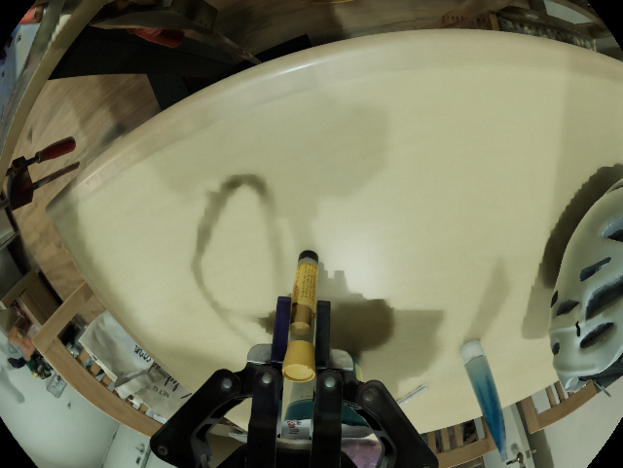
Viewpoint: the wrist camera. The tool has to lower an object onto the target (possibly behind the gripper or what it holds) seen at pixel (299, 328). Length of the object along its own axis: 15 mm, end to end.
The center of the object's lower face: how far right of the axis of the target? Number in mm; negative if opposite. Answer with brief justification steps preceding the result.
Leading end at (300, 349), target at (299, 328)
Gap along the axis ≈ 13.4 mm
Pushed straight on, it lands at (302, 329)
Its miss has a component of 3.0 px right
Scale that way ≈ 1.88 px/mm
Offset = 3.0 / 1.88 = 1.6 mm
So: 1.6
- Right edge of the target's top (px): (310, 329)
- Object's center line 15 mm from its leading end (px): (298, 373)
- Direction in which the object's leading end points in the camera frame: [0.03, -0.40, 0.92]
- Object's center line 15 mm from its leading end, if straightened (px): (297, 375)
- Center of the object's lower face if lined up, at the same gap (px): (297, 349)
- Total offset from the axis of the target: 1.6 mm
